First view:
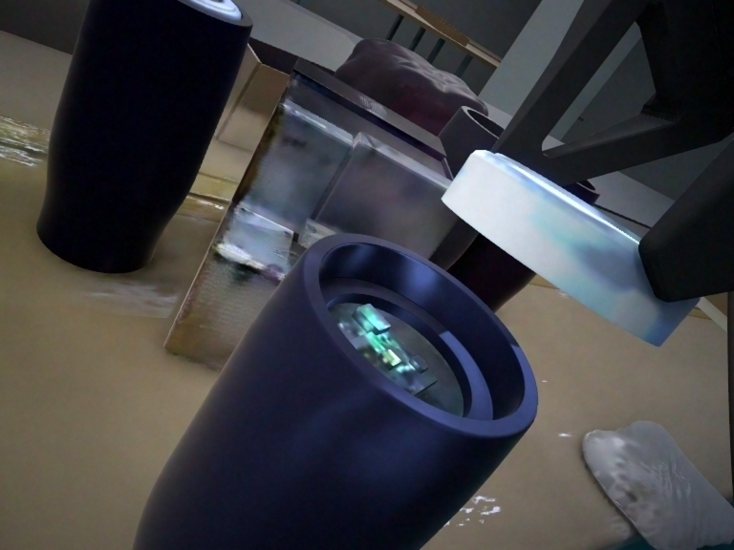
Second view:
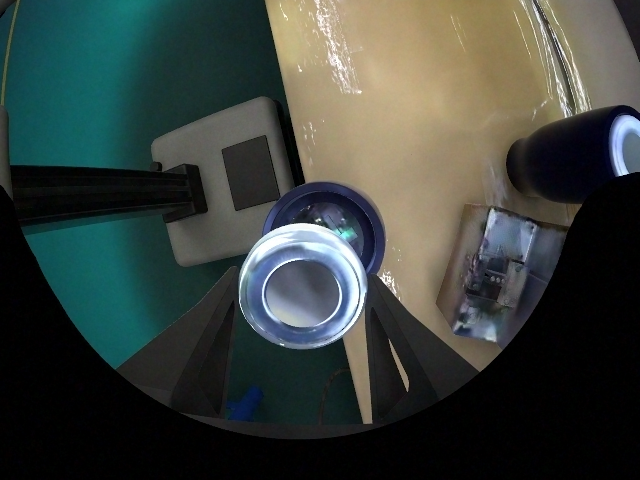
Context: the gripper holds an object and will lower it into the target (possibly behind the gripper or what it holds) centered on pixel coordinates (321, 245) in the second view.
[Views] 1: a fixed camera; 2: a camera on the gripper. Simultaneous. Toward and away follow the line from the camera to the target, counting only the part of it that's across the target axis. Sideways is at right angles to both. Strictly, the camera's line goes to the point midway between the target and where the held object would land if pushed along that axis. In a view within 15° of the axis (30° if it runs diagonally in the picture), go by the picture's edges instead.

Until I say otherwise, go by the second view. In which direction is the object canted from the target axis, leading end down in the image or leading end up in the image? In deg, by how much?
up, 6°
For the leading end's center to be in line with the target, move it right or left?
right
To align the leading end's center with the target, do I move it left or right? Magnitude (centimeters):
right, 0.6 cm
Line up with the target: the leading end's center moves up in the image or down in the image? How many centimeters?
up, 1.4 cm
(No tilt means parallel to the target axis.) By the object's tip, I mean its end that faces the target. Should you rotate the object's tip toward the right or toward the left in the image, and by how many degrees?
Toward the right, 11°
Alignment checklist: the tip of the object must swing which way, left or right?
right
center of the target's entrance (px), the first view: [425, 320]
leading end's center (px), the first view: [545, 266]
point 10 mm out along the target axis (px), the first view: [447, 292]
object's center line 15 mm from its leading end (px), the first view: [584, 214]
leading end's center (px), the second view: [302, 283]
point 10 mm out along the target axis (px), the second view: [319, 248]
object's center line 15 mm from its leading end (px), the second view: [302, 296]
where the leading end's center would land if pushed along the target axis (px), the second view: [311, 269]
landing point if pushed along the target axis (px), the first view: [474, 347]
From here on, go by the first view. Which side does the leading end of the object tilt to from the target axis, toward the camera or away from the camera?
toward
